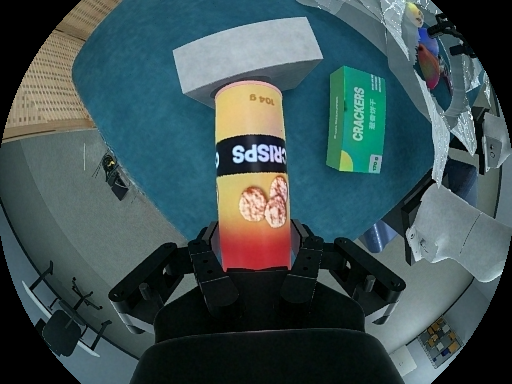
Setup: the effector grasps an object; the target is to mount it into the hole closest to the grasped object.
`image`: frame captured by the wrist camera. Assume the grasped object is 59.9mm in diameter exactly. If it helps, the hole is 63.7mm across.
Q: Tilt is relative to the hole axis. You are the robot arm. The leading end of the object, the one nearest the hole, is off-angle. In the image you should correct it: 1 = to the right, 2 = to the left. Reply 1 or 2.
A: 2
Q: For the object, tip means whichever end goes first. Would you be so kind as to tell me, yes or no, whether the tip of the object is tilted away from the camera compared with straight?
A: Yes
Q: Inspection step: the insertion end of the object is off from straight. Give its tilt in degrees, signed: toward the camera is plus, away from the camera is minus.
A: -20°
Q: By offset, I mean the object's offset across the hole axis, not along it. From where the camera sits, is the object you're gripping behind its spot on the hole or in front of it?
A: In front
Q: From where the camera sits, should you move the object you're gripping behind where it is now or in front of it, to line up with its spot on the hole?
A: Behind
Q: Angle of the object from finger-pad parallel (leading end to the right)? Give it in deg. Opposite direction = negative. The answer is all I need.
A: -1
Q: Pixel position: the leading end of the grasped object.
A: (248, 99)
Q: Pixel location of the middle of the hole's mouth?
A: (240, 87)
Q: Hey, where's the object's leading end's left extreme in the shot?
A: (216, 103)
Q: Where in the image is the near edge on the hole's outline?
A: (237, 79)
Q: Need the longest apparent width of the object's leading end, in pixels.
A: 67 px
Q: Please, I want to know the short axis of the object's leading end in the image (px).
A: 33 px
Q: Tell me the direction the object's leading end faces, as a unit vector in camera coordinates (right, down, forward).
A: [-0.05, -1.00, 0.01]
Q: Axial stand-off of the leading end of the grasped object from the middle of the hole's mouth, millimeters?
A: 17.8 mm
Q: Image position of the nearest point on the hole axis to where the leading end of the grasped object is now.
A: (245, 103)
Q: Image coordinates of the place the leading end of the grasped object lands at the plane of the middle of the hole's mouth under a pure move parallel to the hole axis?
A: (243, 81)
